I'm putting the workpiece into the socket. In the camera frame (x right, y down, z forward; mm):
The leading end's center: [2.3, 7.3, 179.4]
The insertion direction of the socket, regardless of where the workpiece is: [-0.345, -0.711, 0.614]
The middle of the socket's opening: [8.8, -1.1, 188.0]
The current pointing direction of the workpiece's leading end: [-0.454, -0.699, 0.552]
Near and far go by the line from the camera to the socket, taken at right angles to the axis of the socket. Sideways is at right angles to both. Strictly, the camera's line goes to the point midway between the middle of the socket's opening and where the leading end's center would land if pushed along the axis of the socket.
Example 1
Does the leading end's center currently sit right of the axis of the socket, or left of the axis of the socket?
Left
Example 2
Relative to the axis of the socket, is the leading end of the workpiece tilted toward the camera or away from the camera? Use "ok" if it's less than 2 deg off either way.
Toward
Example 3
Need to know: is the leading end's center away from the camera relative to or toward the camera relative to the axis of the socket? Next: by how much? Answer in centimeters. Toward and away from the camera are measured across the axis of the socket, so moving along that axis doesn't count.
Toward, 0.41 cm
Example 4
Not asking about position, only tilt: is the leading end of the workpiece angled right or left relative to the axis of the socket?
Left
